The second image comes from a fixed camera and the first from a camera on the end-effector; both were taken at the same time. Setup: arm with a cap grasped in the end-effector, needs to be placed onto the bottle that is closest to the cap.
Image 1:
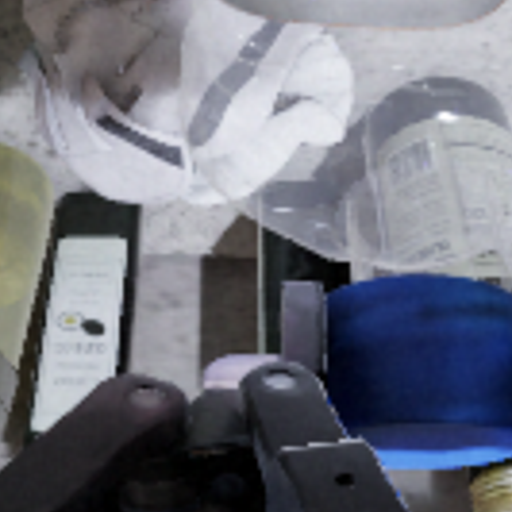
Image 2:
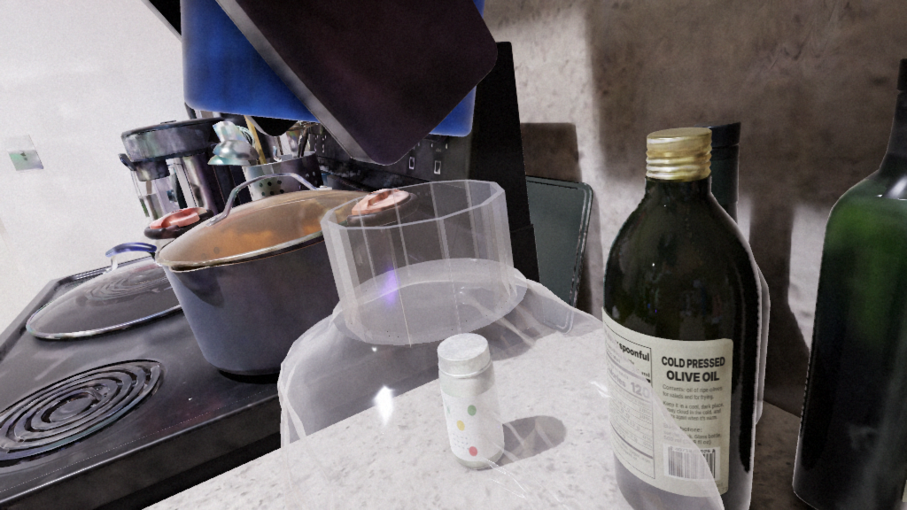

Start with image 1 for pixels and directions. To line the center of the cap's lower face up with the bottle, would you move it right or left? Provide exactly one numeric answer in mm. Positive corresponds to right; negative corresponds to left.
4.6
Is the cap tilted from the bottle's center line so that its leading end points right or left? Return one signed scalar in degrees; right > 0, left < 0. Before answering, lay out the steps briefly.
Leading end at x=417, y=314
20 mm back along its center line: x=419, y=415
If it were straight, that would be at x=430, y=405
The difference has a component of 13.3 px left
At about 5.47 px/mm, that's 13.3 / 5.47 = 2.4 mm
Its rear end leans asin(2.4 / 20) = 7° that way, so its leading end points right
Answer: 7
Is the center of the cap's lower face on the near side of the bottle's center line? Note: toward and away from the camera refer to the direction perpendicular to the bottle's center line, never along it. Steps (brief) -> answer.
Image 1: leading end at x=417, y=314, bottle at x=436, y=288
Image 2: leading end at x=337, y=124, bottle at x=412, y=201
Let g be the gap along the axis, d the offset away from image 1's camera, and s the offset to the right in image 1
s ≈ -4.6 mm
In image 1 it looks 4.3 mm out along the axis: 0.81 g + 0.58 d + 0.01 s = 4.3
In image 2 it looks -9.4 mm across the axis (right is positive): 0.76 d - 0.65 s = -9.4
Solving: g = 17.0 mm, d = -16.3 mm
Answer: yes
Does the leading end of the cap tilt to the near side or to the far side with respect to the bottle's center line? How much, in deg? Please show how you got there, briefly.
If it were straight, the cap would be seen about 56° from end-on
It's seen about 69° from end-on
Its rear end leans 69 - 56 = 13° to the far side, so its leading end points to the near side
Answer: near side, 13 degrees
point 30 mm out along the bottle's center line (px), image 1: x=455, y=409
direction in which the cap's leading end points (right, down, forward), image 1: [0.05, -0.93, 0.35]
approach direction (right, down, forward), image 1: [-0.02, -0.81, 0.58]
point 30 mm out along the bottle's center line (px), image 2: x=382, y=37
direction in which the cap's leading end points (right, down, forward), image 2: [-0.10, 0.96, 0.24]
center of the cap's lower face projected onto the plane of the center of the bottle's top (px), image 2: x=361, y=227
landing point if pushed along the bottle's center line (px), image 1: x=407, y=245
